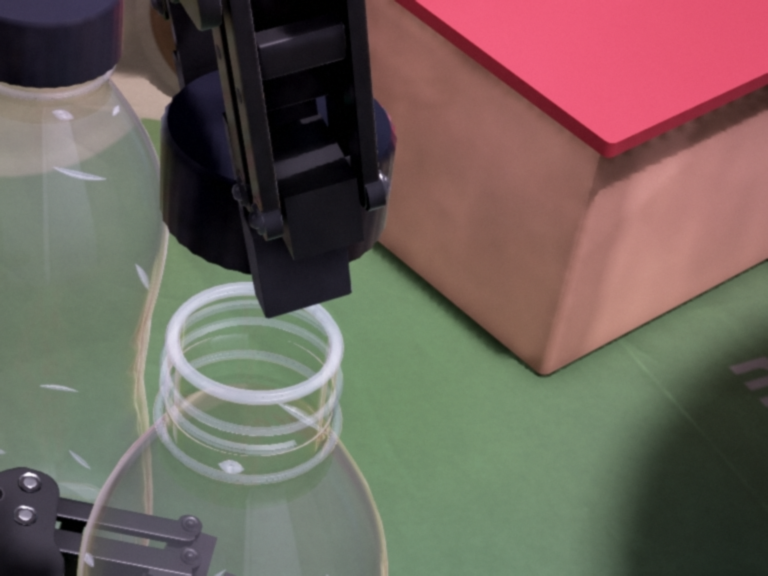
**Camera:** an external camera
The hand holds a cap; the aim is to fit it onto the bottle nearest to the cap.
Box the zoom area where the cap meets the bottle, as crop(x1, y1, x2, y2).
crop(140, 110, 510, 480)
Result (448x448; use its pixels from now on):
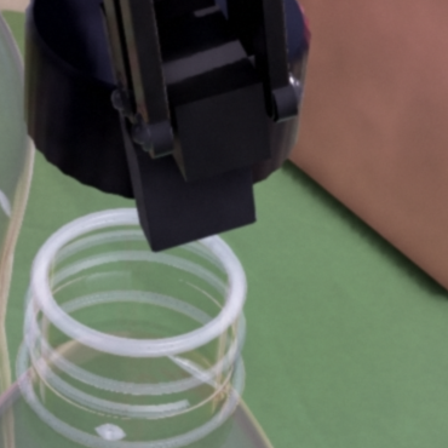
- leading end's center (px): (162, 116)
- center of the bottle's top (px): (139, 274)
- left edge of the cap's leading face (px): (24, 105)
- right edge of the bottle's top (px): (247, 283)
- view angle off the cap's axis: 54°
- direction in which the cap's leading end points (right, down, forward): [-0.10, 0.77, 0.63]
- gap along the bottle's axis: 28.9 mm
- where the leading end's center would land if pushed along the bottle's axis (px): (148, 264)
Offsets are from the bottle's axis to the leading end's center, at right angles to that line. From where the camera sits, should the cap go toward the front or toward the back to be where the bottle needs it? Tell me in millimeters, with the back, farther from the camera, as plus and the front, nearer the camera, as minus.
-2.3 mm
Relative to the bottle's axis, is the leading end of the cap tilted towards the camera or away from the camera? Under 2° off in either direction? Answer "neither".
neither
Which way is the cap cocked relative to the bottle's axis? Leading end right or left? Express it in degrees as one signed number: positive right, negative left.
1
